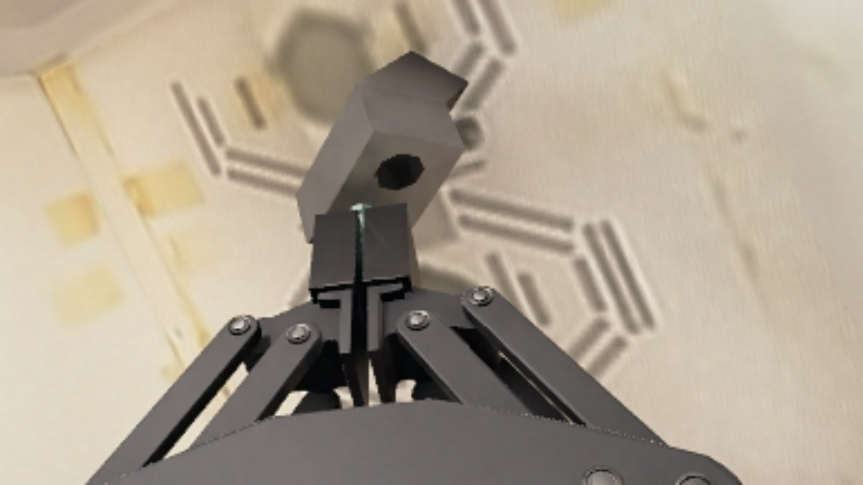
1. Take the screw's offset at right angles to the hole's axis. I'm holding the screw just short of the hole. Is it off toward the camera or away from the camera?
It's off away from the camera.
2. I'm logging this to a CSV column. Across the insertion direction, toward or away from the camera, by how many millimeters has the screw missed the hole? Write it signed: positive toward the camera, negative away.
-4
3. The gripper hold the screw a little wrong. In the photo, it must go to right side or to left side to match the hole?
Right side
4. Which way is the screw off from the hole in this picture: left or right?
left
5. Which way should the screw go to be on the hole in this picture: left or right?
right
